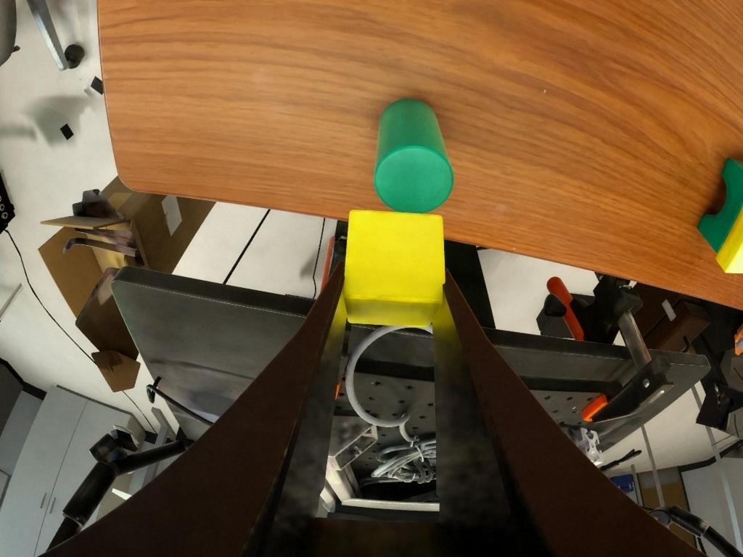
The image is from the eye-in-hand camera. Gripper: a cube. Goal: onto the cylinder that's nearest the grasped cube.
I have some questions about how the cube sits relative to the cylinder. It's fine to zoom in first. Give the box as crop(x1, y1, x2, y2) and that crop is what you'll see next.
crop(240, 70, 530, 360)
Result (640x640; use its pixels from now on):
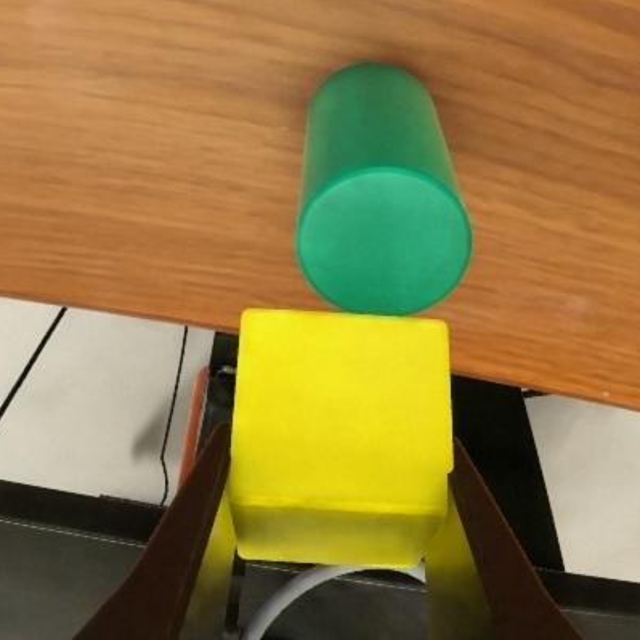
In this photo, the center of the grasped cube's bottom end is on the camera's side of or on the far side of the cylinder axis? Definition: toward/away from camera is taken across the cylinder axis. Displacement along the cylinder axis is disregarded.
Far side
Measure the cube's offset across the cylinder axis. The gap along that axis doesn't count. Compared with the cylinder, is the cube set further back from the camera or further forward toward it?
Further back
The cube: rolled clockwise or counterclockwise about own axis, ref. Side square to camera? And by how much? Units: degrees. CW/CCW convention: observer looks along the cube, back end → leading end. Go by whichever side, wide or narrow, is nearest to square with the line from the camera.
Clockwise, 3 deg
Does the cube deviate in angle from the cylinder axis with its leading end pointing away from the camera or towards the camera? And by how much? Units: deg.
Towards, 25 deg
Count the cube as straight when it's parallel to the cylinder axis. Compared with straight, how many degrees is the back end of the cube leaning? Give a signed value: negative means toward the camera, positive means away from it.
+25°
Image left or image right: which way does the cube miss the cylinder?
Image left
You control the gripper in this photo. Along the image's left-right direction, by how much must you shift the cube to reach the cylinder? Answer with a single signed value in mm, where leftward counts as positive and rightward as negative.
-8 mm
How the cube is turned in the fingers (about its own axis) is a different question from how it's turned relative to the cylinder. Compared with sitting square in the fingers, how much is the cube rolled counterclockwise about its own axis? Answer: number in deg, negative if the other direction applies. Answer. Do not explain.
-1
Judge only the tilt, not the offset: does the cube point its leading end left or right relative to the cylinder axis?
Right
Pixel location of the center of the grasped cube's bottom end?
(338, 360)
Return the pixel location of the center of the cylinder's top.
(384, 248)
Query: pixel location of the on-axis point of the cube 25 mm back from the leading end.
(332, 516)
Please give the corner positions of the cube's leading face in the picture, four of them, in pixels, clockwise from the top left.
(241, 303), (448, 317), (416, 406), (248, 396)
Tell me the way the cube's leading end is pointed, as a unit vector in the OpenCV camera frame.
[0.06, -0.93, 0.35]
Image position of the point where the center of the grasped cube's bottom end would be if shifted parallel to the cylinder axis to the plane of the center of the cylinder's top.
(339, 296)
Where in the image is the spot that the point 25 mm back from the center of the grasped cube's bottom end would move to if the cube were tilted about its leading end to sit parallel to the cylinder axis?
(336, 475)
